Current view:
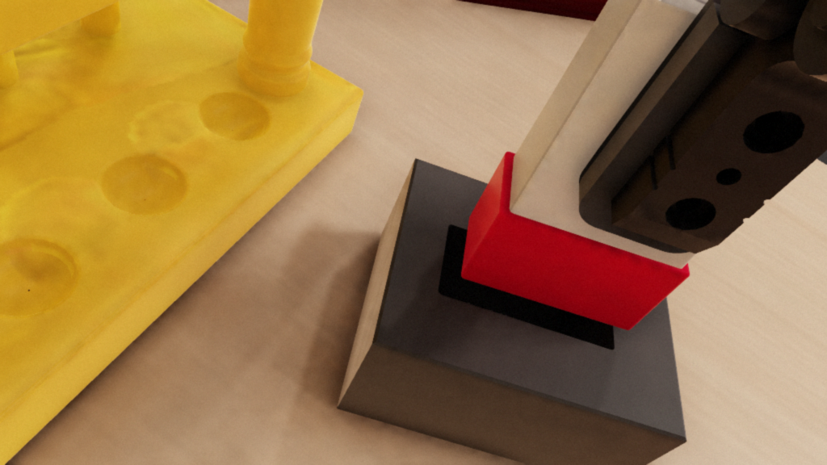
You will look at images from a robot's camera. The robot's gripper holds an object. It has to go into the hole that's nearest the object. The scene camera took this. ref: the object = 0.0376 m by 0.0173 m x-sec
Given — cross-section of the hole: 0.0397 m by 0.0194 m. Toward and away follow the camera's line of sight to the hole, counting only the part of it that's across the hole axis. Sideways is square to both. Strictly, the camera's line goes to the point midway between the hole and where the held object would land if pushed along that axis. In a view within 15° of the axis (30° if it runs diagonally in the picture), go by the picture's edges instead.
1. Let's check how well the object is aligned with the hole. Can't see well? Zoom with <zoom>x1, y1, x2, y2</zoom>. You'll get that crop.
<zoom>410, 65, 810, 465</zoom>
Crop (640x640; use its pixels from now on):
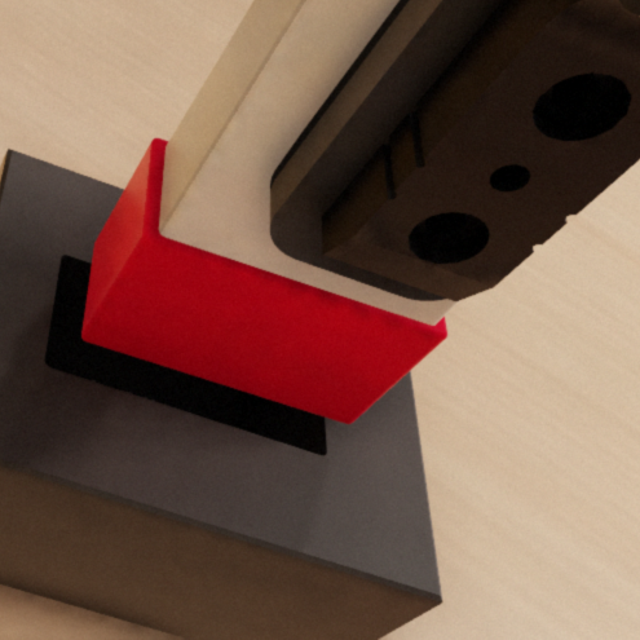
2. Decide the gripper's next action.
Shift the object 0.1 cm to the left and 0.2 cm nearer to the camera. Then guide it straight in.
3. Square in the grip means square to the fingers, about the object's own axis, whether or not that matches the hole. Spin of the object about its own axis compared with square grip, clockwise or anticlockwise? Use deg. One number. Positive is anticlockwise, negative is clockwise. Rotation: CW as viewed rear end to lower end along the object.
+1
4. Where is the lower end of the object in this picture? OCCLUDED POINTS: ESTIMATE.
[218, 332]
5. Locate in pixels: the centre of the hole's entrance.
[190, 352]
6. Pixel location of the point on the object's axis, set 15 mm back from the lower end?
[272, 264]
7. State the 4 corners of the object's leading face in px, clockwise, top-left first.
[93, 242], [343, 324], [350, 427], [79, 341]
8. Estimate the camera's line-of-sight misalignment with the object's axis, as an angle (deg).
45°
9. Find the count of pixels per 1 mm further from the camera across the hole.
5.3
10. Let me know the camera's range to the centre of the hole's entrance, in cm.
13.9 cm
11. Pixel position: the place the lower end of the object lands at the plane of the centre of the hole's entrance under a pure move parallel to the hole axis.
[206, 347]
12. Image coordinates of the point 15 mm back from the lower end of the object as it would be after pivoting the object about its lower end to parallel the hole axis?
[275, 264]
